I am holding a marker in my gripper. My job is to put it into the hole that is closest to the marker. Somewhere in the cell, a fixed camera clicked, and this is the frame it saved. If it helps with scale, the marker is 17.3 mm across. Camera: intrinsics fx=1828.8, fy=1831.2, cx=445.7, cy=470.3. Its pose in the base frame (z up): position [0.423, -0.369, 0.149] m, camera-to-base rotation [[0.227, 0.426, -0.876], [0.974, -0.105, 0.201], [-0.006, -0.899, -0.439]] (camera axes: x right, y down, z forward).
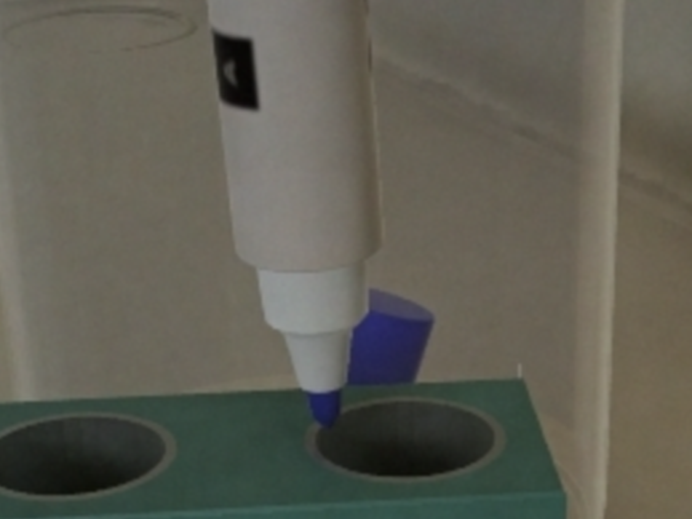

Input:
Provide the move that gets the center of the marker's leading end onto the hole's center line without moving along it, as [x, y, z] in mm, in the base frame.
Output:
[4.6, 8.8, 0.0]
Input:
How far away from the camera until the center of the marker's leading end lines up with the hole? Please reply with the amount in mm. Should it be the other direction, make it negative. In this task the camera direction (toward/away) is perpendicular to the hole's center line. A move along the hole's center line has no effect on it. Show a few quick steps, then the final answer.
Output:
Lower end at [326, 426], hole at [405, 437]
Gap along the axis ≈ 0.4 mm
Pushed straight in, it lands at [327, 429]
Its miss has a component of 10.3 px farther from the camera
Scale that way ≈ 3.47 px/mm
Offset = 10.3 / 3.47 = 3.0 mm
So: -3.0
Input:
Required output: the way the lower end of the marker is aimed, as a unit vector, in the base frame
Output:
[-0.02, 0.05, -1.00]
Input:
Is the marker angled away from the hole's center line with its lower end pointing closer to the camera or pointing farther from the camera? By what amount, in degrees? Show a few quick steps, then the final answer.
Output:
If it were straight, the marker would be seen about 65° from end-on
It's seen about 64° from end-on
Its tail end leans 65 - 64 = 1° closer to the camera, so its lower end points farther from the camera
So: Farther, 1 degree
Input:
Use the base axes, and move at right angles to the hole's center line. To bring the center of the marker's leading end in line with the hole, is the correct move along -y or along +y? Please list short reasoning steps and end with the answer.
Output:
Move right ≈ 9.4 mm, along [0.18, 0.98, 0.00]
Move farther from the camera ≈ -3.0 mm, along [-0.98, 0.18, 0.00]
y: 9.4 × 0.98 + -3.0 × 0.18 = 8.7 mm
So: +y
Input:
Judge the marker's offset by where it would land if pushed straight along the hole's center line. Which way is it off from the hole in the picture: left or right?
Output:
Left
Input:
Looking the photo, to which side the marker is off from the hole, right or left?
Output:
Left
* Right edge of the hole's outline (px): [495, 435]
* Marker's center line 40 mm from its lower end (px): [297, 105]
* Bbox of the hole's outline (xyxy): [314, 401, 494, 477]
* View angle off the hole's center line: 65 degrees
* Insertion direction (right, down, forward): [0.01, 0.90, 0.44]
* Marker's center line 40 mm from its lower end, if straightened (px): [314, 101]
